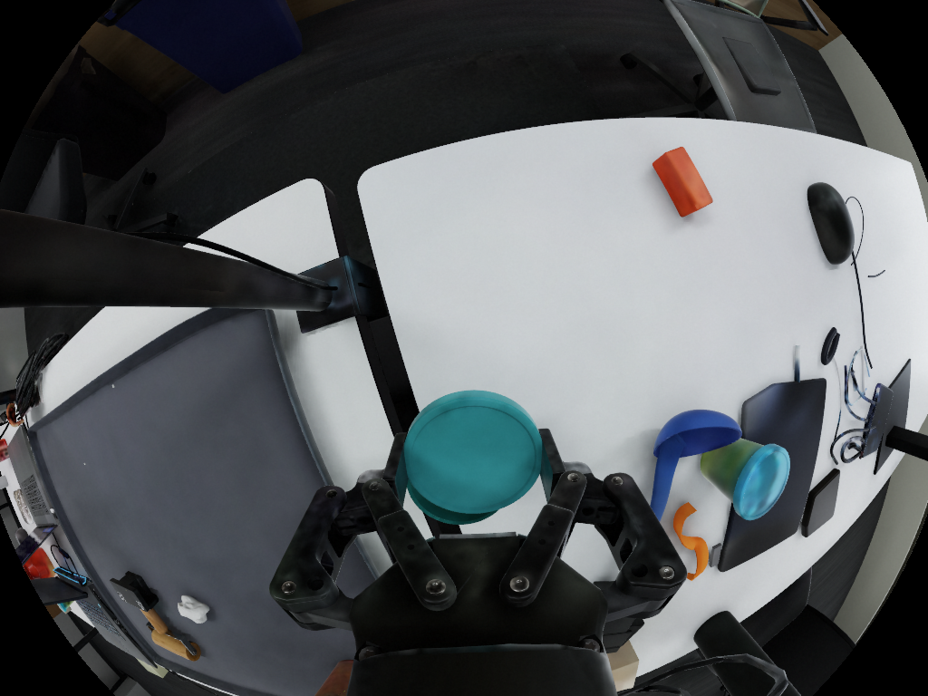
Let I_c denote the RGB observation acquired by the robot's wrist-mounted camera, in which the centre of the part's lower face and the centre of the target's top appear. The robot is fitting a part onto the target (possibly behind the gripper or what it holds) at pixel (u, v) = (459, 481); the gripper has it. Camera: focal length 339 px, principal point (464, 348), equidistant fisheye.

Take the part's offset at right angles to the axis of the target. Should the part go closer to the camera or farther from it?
Farther
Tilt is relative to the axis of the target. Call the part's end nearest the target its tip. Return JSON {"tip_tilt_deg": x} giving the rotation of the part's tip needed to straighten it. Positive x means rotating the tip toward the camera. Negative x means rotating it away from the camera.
{"tip_tilt_deg": -10}
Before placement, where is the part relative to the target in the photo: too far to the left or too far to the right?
It's too far to the right.
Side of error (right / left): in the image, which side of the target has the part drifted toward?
Right
